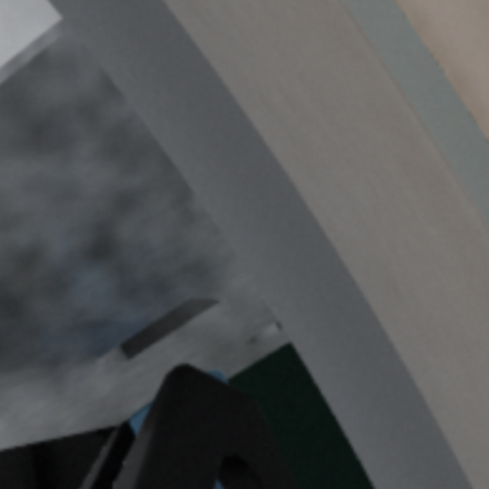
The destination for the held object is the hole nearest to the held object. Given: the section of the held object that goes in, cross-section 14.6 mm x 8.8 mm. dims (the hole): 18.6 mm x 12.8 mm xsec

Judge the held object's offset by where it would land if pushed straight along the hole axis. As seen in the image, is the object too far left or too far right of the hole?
Too far left
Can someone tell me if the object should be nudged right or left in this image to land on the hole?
It should be nudged right.
